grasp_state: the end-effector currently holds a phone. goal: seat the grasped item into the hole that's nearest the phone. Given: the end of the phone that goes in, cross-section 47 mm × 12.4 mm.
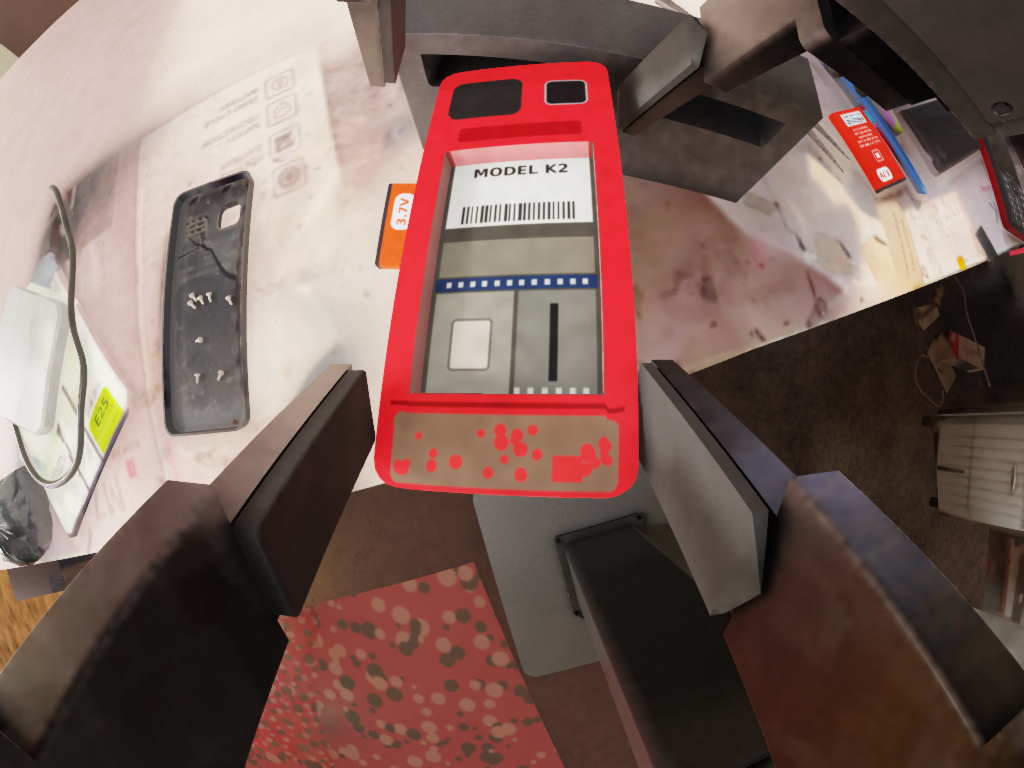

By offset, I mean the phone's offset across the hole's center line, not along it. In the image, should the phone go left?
Yes
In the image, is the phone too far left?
No
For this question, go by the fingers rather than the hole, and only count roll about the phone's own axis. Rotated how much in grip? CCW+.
+10°
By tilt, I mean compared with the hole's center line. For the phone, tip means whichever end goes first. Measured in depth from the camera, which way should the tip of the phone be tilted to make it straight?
Toward the camera
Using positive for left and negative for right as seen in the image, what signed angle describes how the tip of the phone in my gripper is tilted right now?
4°
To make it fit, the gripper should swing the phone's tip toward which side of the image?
Right
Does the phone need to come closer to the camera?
No.
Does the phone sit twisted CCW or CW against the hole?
It sits twisted 10° CCW.
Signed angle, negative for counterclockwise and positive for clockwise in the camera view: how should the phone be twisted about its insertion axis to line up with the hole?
10°
